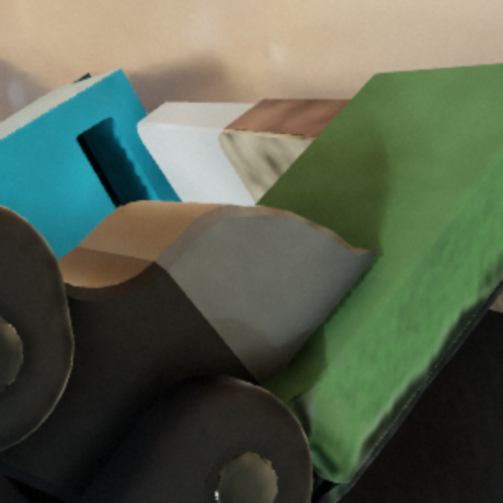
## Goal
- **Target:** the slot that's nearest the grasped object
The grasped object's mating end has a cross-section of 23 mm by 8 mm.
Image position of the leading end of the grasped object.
[174, 157]

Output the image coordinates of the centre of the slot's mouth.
[121, 176]

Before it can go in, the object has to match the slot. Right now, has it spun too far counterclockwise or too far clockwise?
counterclockwise

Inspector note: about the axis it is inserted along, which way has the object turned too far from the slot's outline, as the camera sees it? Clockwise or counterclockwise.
counterclockwise

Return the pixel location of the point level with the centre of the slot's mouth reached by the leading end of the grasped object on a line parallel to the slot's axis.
[167, 157]

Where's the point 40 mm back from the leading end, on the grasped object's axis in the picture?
[266, 174]

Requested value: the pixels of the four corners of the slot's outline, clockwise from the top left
[74, 137], [111, 115], [167, 214], [132, 237]

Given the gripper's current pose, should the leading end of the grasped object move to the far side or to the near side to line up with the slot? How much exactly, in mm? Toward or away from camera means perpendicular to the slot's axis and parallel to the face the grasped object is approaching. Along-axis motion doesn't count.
Near side, 10 mm

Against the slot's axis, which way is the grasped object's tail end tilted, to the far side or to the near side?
Far side

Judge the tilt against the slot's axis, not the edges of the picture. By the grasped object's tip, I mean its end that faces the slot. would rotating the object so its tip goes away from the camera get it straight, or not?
yes

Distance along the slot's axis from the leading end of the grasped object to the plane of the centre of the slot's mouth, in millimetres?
4 mm
